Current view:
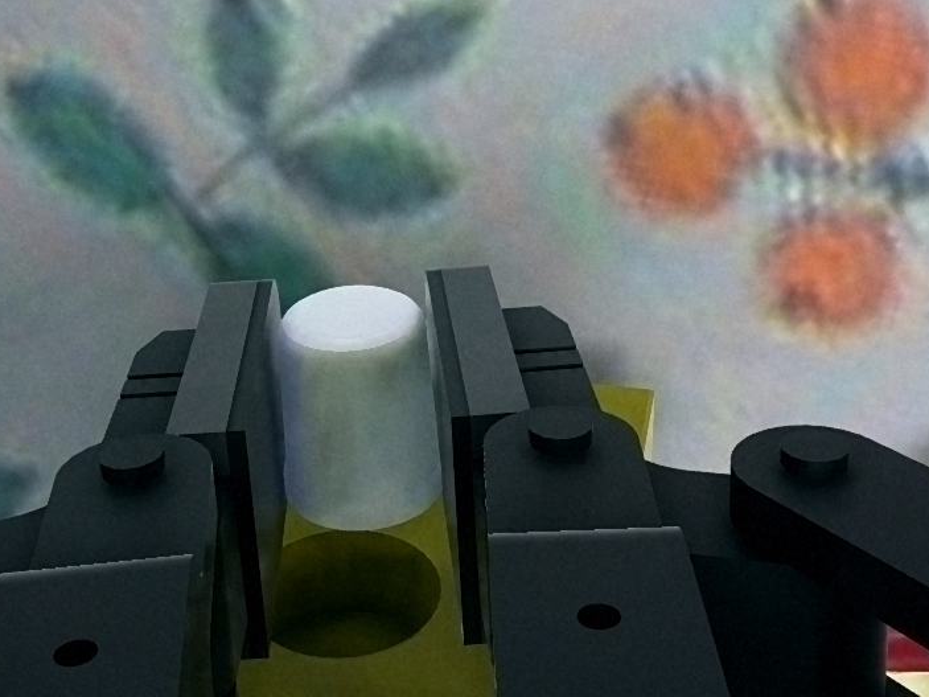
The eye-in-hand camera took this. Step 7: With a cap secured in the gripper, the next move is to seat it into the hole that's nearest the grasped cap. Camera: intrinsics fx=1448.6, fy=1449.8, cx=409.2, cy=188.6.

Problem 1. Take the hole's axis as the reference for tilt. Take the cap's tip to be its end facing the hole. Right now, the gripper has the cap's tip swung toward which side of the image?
Right

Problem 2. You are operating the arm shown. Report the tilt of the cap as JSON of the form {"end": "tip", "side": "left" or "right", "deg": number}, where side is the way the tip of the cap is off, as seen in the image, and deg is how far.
{"end": "tip", "side": "right", "deg": 1.8}

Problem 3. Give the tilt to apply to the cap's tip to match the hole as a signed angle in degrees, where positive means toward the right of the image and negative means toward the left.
-1.8°

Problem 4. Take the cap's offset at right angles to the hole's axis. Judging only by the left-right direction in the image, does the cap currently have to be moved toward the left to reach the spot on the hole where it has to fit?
Yes

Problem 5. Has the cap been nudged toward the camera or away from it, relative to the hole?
Toward it

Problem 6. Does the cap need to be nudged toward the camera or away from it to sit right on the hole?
Away from it

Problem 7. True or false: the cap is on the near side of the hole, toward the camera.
True
